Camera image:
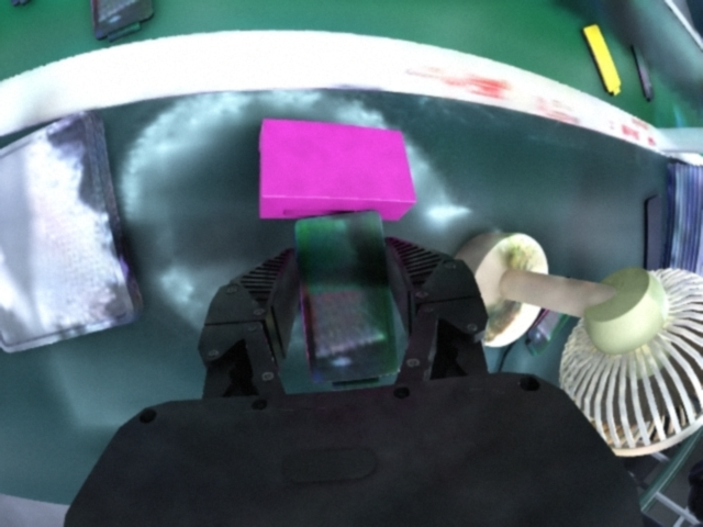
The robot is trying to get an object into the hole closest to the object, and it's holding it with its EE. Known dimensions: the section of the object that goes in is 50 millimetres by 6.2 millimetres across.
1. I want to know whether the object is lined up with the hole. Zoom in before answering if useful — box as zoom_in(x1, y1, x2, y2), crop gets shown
zoom_in(190, 160, 470, 440)
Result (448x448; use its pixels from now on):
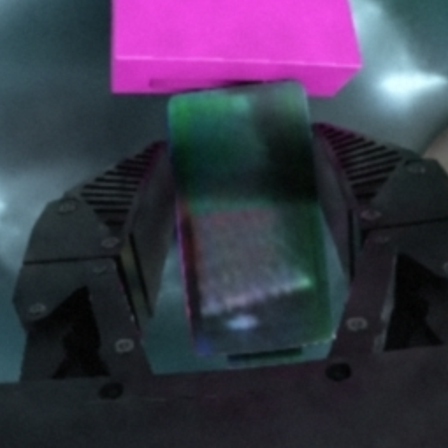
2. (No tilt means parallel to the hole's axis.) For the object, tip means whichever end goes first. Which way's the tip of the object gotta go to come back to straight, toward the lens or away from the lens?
Away
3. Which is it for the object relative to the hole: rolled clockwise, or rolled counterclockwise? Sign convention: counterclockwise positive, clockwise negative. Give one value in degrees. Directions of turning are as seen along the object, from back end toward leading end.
19
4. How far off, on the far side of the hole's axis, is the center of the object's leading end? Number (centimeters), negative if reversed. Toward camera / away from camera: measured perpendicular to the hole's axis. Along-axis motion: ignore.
0.24
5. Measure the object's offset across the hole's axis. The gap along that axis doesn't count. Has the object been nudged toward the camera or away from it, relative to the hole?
Away from it
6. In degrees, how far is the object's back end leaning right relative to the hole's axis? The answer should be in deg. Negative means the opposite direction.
1
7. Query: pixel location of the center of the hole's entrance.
(220, 84)
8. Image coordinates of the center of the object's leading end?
(234, 86)
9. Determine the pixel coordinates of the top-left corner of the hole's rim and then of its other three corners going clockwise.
(150, 78), (291, 81), (284, 90), (148, 87)
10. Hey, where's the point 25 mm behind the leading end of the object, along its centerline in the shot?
(242, 155)
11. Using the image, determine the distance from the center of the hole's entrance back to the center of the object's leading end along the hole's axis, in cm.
0.05
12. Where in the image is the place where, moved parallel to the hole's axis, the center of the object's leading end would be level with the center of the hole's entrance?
(234, 85)
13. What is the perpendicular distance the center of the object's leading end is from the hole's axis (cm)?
0.53
